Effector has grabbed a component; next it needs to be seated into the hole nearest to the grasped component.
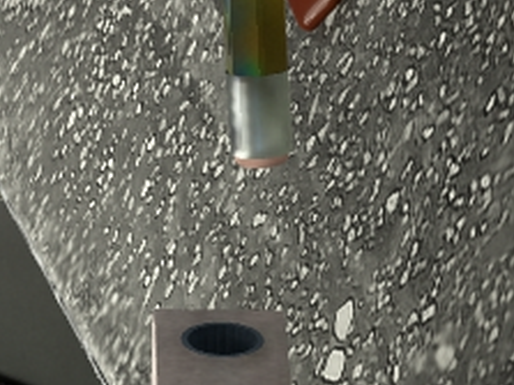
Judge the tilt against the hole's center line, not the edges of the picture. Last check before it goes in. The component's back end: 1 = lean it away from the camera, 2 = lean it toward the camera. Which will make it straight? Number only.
2
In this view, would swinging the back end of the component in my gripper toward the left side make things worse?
Yes
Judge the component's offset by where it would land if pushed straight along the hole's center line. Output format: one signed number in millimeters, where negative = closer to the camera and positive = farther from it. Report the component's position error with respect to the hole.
1.5
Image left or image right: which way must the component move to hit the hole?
Image left
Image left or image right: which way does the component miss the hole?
Image right
